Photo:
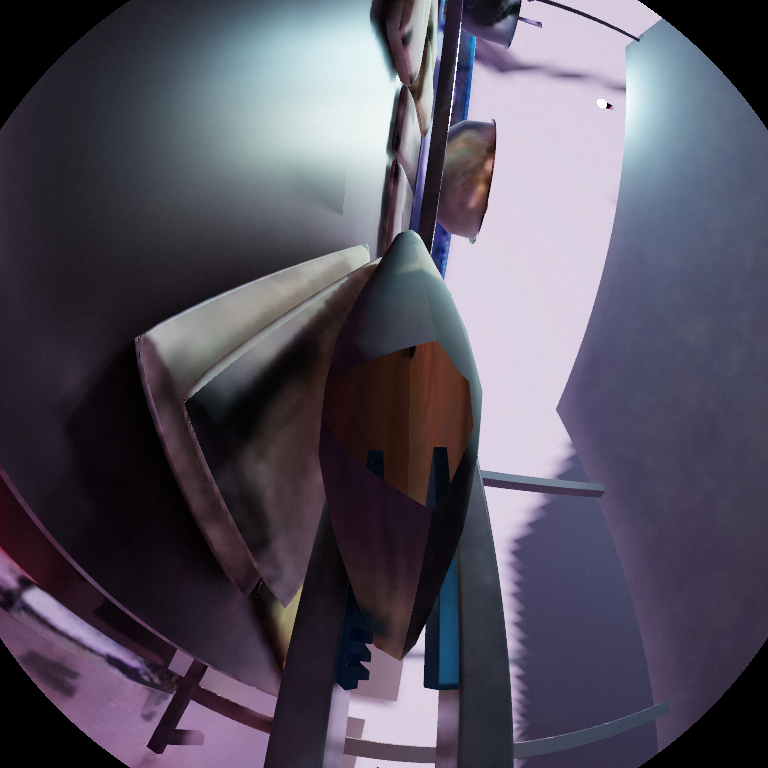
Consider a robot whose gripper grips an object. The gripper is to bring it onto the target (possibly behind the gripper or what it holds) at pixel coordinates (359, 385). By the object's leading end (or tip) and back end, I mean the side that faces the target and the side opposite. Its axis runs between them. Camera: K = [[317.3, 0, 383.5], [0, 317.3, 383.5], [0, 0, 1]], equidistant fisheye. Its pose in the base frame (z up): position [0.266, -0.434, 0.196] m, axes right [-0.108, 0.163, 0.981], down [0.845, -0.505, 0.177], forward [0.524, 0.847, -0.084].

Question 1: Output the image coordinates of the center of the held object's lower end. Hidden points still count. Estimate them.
(386, 361)

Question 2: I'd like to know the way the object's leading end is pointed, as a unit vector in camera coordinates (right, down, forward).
[-1.00, -0.02, 0.07]

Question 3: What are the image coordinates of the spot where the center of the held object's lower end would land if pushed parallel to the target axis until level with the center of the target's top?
(356, 356)

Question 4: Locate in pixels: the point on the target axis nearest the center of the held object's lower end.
(385, 389)

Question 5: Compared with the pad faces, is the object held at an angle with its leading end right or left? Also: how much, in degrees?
Left, 90°

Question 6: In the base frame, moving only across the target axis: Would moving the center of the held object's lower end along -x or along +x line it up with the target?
+x

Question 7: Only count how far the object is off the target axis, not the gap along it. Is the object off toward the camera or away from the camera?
toward the camera

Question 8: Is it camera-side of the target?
Yes.

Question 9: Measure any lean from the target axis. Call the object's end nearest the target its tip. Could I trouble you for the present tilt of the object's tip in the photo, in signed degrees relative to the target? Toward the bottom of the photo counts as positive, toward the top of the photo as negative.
+9°

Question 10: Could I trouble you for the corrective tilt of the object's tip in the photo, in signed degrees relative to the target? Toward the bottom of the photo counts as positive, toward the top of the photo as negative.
-9°

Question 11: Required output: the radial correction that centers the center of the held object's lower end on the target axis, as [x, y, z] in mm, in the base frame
[19.3, 11.2, 0.0]

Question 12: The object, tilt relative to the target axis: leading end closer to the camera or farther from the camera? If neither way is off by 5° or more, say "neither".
neither

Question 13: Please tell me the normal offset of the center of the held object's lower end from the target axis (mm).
22.3 mm
